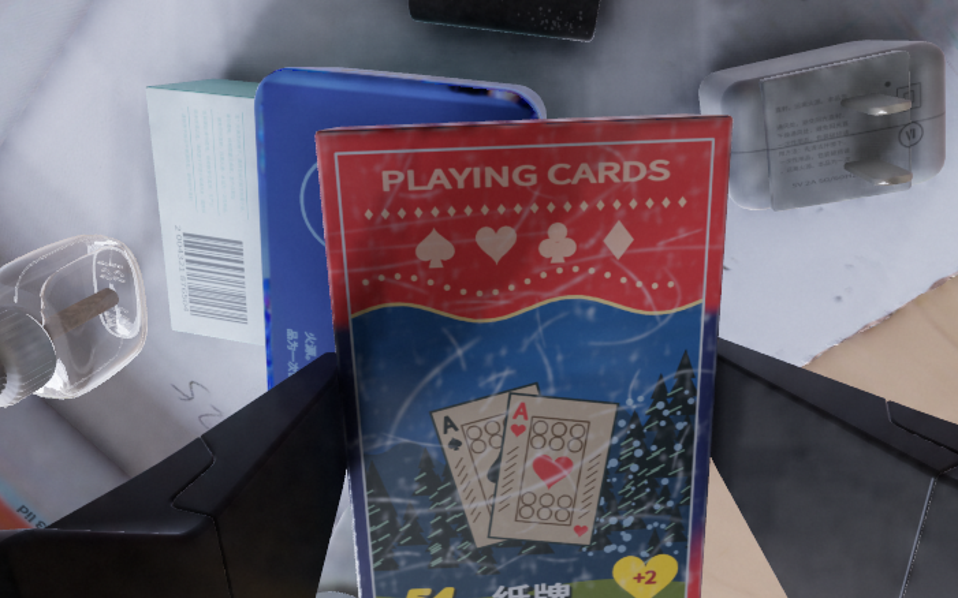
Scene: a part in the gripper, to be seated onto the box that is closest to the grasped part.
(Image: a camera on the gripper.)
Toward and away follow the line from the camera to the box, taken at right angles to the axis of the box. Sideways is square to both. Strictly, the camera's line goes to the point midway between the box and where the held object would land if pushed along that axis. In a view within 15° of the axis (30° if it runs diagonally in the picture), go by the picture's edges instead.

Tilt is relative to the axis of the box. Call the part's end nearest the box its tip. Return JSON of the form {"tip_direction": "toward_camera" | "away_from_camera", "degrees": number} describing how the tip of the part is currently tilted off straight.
{"tip_direction": "away_from_camera", "degrees": 11}

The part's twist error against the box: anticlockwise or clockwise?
The twist error is anticlockwise.

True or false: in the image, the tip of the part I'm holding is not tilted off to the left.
False

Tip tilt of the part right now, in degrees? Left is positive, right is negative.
+9°

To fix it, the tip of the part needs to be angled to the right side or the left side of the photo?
It needs to be angled to the right side.

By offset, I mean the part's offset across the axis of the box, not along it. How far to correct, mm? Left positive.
30 mm
